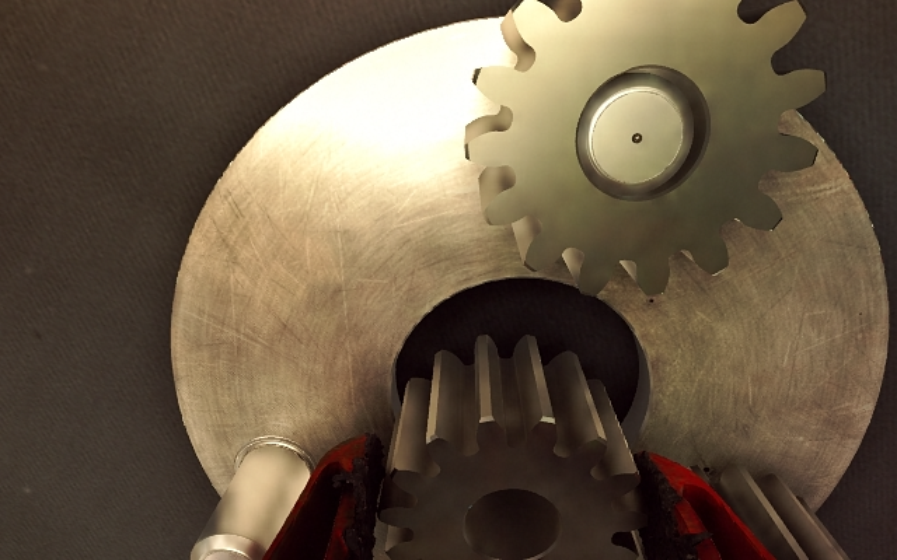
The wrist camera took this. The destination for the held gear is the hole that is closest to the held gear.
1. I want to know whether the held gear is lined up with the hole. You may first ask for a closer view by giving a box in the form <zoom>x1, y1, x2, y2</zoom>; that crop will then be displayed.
<zoom>280, 110, 730, 560</zoom>
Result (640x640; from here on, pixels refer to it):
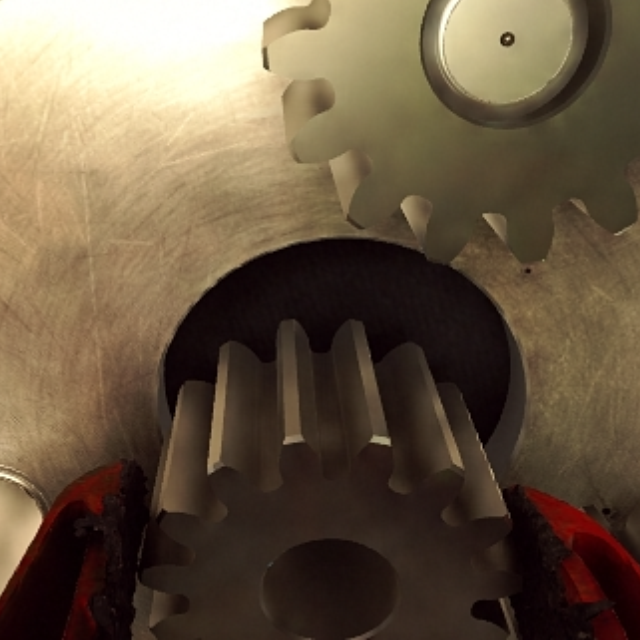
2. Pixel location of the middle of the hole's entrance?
x=340, y=411
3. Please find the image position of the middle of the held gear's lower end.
x=317, y=450
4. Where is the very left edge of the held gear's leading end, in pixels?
x=167, y=465
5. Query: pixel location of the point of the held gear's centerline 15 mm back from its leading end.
x=324, y=528
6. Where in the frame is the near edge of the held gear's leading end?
x=298, y=316
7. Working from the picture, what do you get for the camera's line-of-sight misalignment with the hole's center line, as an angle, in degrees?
33
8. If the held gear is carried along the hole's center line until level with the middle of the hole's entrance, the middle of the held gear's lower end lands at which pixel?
x=316, y=445
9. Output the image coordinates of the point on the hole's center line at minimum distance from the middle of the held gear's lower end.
x=340, y=416
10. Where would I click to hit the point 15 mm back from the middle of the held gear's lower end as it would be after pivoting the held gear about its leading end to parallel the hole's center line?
x=324, y=524
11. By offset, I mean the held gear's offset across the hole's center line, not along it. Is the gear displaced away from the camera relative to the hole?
Yes
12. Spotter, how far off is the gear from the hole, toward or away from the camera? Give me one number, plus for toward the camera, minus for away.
-5.2 mm
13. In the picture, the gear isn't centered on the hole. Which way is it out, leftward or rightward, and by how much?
Leftward, 3.9 mm
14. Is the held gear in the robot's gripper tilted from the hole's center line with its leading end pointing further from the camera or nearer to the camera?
nearer
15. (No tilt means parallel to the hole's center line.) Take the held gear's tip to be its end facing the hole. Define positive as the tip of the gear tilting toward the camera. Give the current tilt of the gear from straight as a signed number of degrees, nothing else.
2
